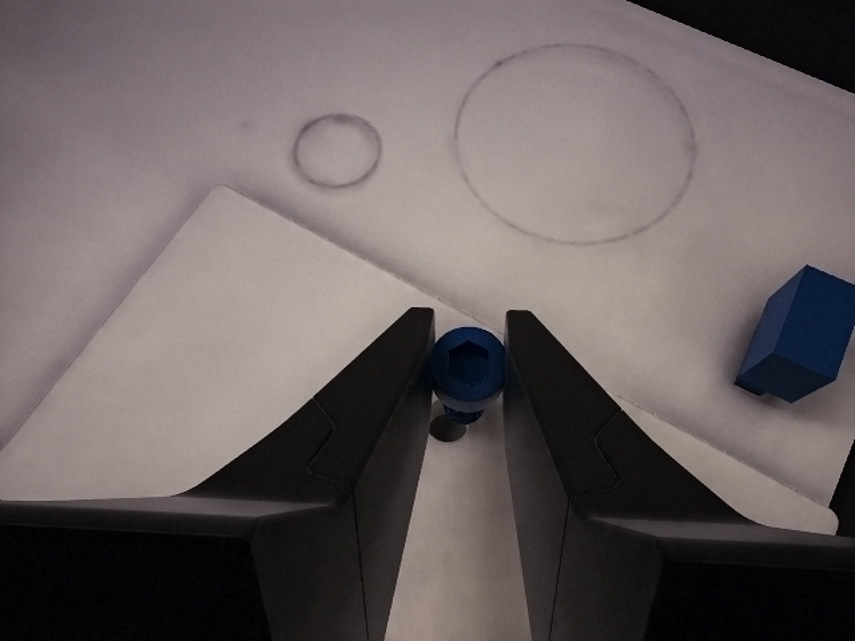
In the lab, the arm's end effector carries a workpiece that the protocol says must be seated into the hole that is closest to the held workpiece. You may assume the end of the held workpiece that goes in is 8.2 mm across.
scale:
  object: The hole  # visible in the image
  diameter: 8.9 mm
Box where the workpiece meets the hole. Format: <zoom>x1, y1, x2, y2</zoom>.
<zoom>380, 350, 520, 490</zoom>
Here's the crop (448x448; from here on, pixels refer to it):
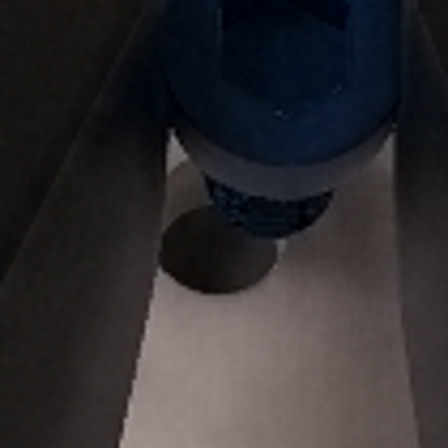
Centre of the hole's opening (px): (217, 222)
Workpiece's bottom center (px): (269, 174)
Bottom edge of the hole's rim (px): (218, 293)
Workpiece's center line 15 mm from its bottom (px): (277, 109)
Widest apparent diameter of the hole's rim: 141 px
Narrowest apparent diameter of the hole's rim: 137 px
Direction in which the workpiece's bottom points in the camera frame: [0.02, 0.35, 0.93]
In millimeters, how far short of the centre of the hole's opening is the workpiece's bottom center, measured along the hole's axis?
Unclear from nearly end-on: about 0 to 15 mm. A side view would help.
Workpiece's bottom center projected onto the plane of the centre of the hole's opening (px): (267, 193)
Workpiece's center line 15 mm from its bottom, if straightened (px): (276, 107)
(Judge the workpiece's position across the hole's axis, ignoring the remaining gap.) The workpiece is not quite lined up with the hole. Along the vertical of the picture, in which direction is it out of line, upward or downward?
Upward
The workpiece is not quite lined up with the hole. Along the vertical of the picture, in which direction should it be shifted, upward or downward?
Downward
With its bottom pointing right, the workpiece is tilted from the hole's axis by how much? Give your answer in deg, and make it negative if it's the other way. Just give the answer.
0
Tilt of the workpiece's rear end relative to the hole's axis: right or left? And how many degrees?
0 degrees
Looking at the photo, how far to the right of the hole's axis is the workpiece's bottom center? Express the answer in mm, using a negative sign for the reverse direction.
3.2
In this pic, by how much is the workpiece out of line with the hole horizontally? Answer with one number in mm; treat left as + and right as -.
-3.2 mm
